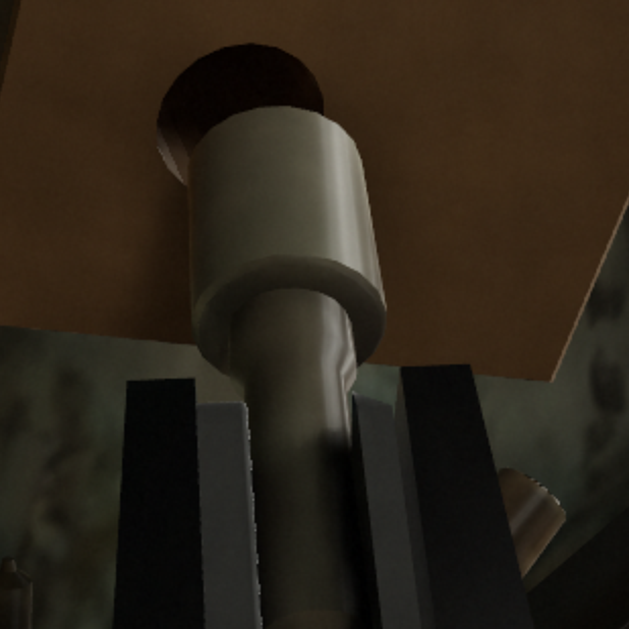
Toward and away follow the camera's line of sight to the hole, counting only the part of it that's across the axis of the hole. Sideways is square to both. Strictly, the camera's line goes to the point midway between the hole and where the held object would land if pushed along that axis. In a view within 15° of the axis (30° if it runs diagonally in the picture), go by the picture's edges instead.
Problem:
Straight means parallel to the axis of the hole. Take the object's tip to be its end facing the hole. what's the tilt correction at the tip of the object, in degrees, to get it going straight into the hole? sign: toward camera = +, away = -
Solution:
-6°
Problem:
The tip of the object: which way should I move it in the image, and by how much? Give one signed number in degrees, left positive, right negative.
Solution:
15°
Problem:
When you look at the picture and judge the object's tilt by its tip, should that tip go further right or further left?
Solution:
The tip should go further left.
